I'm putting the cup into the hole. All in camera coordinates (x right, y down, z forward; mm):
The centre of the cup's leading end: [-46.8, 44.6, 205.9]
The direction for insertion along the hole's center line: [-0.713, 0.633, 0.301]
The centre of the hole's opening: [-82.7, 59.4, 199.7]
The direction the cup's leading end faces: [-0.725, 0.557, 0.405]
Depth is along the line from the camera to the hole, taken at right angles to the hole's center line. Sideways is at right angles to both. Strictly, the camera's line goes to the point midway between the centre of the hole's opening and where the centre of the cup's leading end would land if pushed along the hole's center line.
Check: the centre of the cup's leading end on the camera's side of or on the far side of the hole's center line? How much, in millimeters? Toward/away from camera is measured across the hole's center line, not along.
16.7 mm to the far side
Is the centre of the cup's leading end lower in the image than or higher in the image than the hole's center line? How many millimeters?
13.2 mm lower
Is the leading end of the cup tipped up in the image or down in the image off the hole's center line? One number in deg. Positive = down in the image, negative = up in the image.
-4
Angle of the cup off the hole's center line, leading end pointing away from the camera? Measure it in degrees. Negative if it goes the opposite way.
7
